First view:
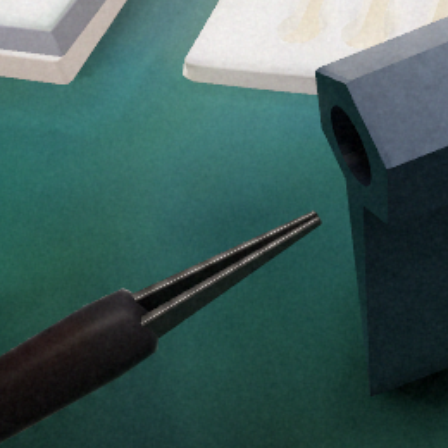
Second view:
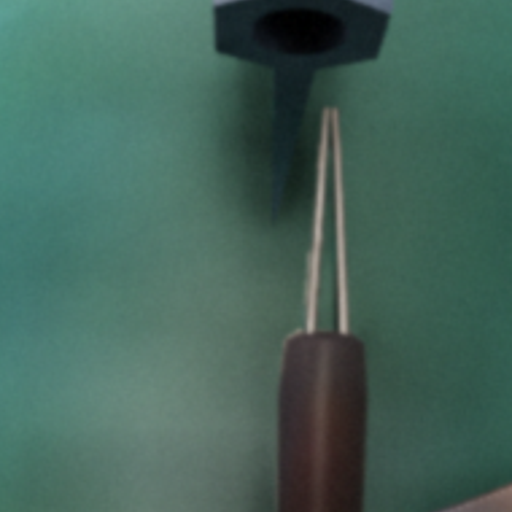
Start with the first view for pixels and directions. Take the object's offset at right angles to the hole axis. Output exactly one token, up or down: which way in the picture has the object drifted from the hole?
down
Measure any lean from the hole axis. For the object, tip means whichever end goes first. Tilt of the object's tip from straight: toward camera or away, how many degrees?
Toward, 11.2°
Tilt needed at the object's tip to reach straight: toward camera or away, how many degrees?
Away, 11.2°
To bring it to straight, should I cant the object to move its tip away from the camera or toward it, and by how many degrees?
Tip away from the camera, 11.2°
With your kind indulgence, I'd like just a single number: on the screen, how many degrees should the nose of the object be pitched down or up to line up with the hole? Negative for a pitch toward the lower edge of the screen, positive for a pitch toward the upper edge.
-8.9°
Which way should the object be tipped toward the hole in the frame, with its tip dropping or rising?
dropping
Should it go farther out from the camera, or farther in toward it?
Farther in toward the camera, 1.9 mm.
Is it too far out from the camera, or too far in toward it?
Too far out from the camera, 1.9 mm.
